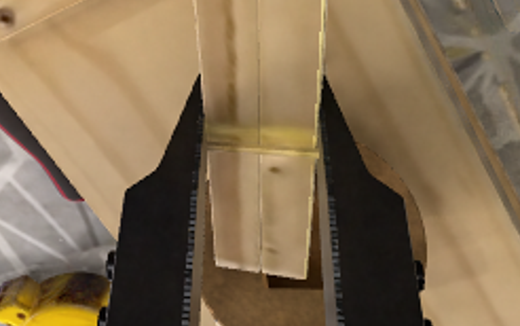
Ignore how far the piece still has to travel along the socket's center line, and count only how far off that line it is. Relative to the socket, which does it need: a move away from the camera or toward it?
toward
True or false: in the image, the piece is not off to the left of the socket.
False
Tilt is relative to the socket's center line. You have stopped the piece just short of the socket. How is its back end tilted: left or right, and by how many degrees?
Right, 7°
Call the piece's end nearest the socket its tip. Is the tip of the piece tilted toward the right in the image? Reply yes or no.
no
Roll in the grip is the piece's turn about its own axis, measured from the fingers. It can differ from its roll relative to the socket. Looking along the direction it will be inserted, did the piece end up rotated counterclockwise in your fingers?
No
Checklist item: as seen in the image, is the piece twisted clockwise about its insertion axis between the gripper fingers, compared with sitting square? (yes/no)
Yes
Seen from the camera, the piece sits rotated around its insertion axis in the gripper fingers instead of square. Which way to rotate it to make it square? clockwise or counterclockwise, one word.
counterclockwise
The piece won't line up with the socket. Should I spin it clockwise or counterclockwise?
Spin it 7° counterclockwise.
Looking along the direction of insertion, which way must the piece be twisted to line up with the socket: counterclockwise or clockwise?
counterclockwise
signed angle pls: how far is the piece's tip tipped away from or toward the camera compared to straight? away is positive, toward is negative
-10°
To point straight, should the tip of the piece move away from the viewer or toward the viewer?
away
